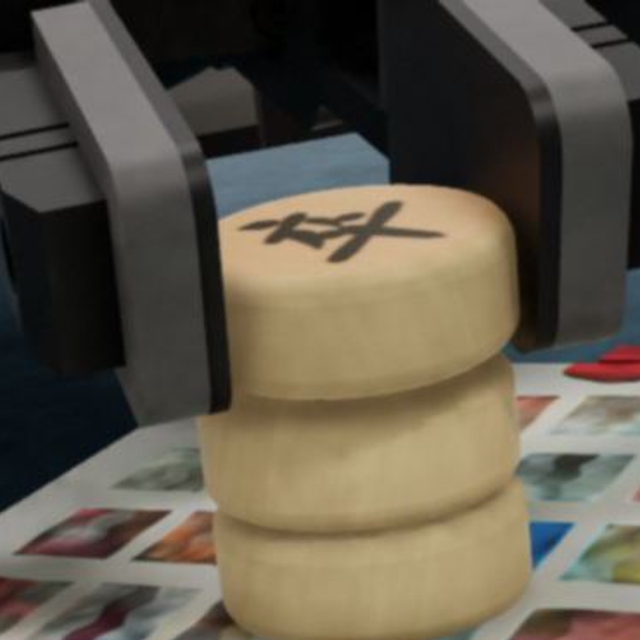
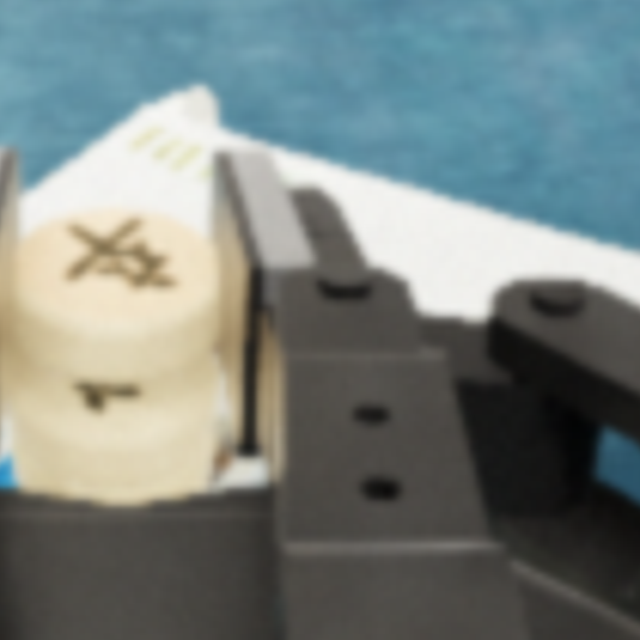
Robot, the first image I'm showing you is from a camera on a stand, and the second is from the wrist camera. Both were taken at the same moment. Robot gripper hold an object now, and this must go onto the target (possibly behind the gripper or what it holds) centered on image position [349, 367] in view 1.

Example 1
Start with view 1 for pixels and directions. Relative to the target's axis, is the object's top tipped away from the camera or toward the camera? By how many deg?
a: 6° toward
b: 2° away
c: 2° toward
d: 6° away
a

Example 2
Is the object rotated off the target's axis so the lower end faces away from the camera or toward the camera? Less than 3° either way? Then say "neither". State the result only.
away

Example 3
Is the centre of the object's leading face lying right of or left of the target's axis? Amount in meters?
right, 0.0005 m

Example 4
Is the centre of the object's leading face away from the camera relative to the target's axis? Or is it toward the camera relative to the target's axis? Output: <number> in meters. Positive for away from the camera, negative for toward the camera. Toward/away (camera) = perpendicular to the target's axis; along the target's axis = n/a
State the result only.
-0.0038

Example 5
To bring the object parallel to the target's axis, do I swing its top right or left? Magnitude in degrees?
left, 1°

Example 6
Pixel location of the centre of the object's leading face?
[353, 346]

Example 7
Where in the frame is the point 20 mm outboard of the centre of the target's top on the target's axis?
[321, 120]

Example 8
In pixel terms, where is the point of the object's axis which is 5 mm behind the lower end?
[347, 285]

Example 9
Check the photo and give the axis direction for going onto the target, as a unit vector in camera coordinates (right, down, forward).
[0.17, 0.94, 0.29]

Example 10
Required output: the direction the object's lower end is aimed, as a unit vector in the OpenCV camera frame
[0.17, 0.91, 0.38]

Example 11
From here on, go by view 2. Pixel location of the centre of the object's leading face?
[115, 325]

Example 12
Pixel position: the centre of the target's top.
[112, 362]

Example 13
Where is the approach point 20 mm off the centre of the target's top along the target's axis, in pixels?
[111, 236]

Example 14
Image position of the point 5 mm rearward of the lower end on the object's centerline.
[115, 292]

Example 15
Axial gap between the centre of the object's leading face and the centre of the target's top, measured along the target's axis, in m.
0.0027 m

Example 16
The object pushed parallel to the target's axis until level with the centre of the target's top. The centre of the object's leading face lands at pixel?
[115, 340]

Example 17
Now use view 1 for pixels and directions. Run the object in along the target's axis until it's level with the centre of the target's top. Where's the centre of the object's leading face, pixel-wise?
[356, 379]

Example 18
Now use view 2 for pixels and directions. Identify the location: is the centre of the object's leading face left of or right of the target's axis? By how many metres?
right, 0.0004 m
